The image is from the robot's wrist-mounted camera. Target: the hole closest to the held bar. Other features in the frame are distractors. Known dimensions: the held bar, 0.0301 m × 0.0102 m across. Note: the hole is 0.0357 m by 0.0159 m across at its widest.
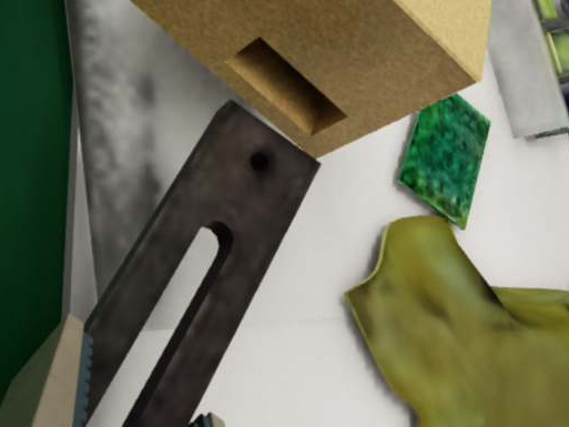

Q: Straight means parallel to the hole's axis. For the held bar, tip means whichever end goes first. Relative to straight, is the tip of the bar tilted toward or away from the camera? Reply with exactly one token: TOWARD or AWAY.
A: TOWARD
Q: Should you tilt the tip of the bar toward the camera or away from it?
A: away
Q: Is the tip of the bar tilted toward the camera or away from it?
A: toward
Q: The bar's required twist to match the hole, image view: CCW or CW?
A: CW
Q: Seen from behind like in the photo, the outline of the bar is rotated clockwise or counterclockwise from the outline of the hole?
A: counterclockwise
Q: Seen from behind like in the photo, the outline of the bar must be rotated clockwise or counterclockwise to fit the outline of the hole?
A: clockwise
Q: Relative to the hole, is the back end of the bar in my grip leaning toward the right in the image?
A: No
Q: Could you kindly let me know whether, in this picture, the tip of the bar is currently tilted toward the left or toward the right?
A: The tip is tilted toward the right.
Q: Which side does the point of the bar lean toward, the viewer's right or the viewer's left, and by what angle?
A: The viewer's right, 7°
